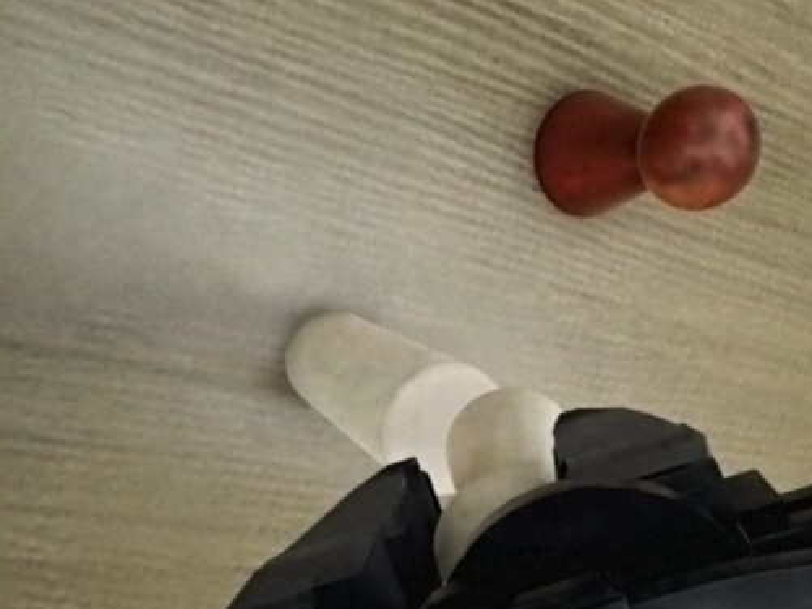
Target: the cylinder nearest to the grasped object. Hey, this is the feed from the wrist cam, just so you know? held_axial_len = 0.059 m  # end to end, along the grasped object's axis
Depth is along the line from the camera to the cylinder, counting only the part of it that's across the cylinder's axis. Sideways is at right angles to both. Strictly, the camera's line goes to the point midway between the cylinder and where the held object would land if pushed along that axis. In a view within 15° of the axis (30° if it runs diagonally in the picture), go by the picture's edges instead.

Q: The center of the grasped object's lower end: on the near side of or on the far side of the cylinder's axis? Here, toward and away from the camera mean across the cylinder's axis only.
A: Near side
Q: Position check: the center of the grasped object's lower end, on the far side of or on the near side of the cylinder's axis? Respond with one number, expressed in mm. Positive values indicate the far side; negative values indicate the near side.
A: -1.7
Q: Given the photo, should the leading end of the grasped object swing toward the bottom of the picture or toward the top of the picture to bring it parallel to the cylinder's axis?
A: Down
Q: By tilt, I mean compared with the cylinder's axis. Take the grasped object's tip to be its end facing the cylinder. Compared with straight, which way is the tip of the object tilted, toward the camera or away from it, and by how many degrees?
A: Away from the camera, 22.8°
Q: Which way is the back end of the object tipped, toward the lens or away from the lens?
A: Toward the lens
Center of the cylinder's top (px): (449, 431)
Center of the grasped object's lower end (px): (511, 450)
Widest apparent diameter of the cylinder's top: 136 px
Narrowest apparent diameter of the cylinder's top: 120 px
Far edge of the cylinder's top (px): (500, 461)
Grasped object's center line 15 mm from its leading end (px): (511, 474)
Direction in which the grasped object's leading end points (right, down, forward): [0.06, -0.27, 0.96]
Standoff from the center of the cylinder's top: 29.0 mm
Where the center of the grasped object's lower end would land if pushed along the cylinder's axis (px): (450, 415)
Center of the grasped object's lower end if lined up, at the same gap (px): (509, 468)
